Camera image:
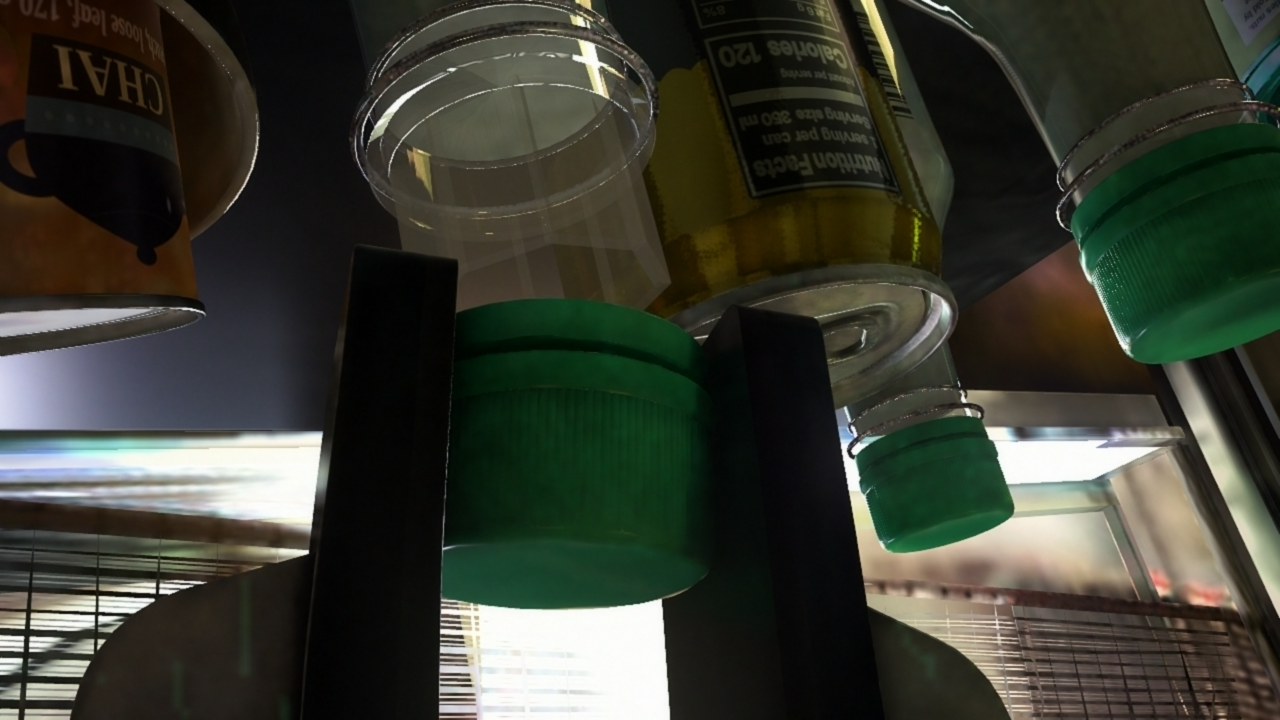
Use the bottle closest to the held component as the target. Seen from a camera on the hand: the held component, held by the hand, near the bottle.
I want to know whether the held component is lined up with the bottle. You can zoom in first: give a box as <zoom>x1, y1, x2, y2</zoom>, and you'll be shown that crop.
<zoom>150, 60, 780, 690</zoom>
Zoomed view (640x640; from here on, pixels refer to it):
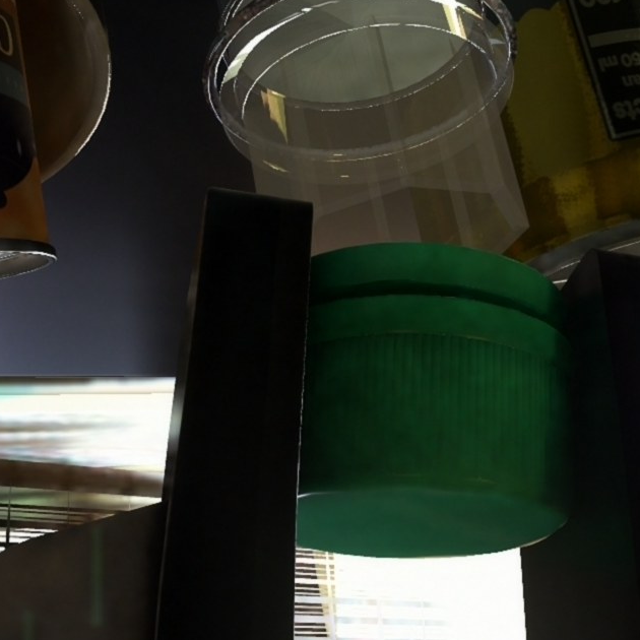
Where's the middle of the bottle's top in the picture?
(402, 245)
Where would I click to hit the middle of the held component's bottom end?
(415, 310)
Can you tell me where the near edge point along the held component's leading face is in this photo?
(400, 239)
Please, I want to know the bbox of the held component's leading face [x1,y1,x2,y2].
[261, 240, 566, 365]
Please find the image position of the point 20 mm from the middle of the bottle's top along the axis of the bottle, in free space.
(454, 484)
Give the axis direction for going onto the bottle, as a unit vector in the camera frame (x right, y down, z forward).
[-0.22, -0.89, 0.39]
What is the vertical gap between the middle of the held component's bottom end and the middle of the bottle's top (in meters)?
0.0034 m
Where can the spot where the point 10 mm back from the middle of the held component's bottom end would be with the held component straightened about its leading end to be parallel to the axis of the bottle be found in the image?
(439, 423)
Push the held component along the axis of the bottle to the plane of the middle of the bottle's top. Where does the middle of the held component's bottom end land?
(407, 273)
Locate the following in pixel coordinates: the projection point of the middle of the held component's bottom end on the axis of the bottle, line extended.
(410, 283)
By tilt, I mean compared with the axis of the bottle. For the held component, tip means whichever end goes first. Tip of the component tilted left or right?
Right
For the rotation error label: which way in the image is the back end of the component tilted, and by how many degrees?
Left, 12°
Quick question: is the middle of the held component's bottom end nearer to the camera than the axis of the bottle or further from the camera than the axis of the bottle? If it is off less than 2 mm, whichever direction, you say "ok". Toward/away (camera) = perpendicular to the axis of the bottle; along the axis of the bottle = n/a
Further
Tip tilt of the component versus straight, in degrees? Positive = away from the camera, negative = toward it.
+2°
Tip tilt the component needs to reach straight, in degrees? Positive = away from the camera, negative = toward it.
-2°
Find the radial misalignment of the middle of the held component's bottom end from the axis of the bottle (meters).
0.0055 m
